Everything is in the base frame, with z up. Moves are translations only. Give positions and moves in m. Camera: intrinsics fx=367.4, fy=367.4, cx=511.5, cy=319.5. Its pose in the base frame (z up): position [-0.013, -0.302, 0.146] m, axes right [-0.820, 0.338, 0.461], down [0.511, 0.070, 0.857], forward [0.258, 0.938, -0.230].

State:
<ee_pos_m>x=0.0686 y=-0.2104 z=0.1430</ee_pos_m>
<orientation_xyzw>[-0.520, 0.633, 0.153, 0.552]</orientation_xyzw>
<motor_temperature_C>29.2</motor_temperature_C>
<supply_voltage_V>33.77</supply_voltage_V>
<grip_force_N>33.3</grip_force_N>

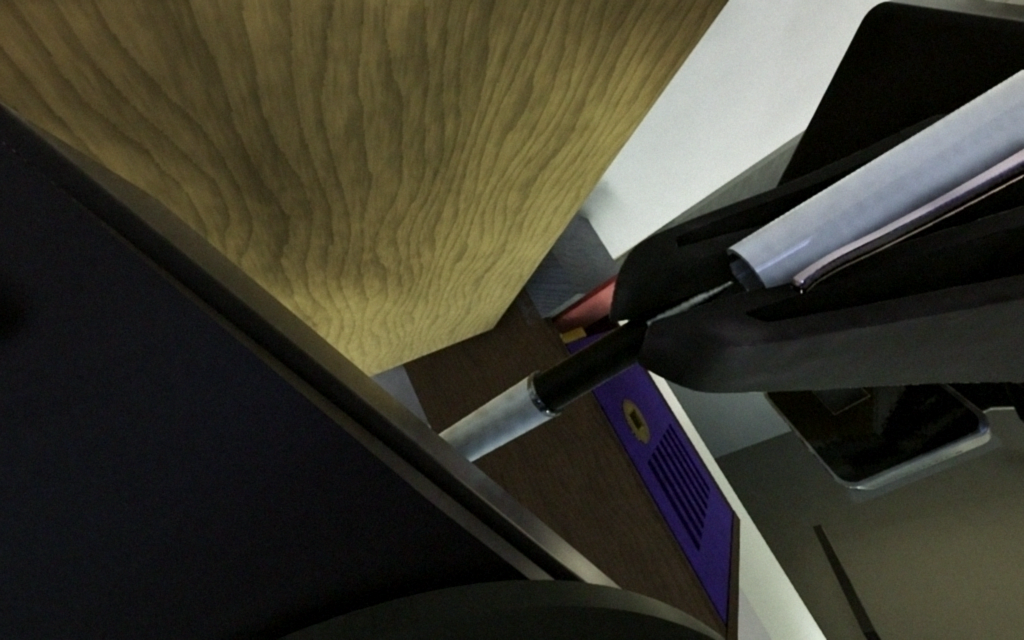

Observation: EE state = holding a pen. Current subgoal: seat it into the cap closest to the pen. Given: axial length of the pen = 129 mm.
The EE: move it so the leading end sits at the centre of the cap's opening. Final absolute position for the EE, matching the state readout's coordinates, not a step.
x=0.0665 y=-0.2097 z=0.1429
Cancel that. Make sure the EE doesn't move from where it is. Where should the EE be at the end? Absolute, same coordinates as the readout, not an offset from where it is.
x=0.0686 y=-0.2104 z=0.1430
